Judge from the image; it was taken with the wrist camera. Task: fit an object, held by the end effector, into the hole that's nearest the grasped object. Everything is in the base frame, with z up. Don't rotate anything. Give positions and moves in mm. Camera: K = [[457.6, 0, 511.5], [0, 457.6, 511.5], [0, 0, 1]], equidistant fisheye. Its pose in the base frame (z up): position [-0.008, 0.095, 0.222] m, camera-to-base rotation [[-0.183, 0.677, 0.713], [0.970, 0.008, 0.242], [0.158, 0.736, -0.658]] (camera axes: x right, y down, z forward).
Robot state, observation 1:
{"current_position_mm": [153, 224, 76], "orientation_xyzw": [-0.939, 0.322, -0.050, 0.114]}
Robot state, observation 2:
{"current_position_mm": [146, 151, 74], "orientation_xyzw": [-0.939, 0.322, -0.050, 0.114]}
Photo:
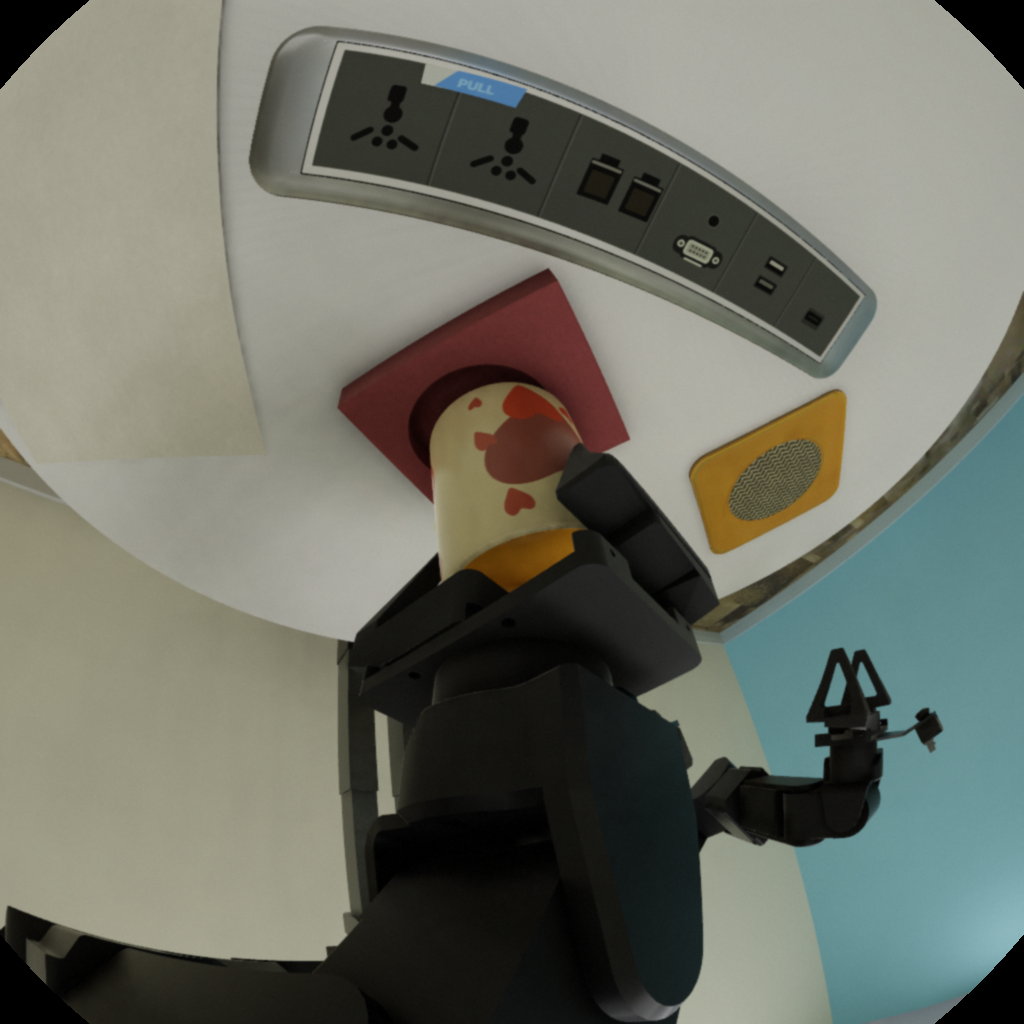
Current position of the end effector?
[146, 151, 74]
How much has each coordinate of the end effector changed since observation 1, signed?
[-7, -73, -2]
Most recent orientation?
[-0.939, 0.322, -0.050, 0.114]
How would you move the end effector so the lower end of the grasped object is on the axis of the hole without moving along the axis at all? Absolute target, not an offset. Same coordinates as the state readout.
[140, 140, 74]
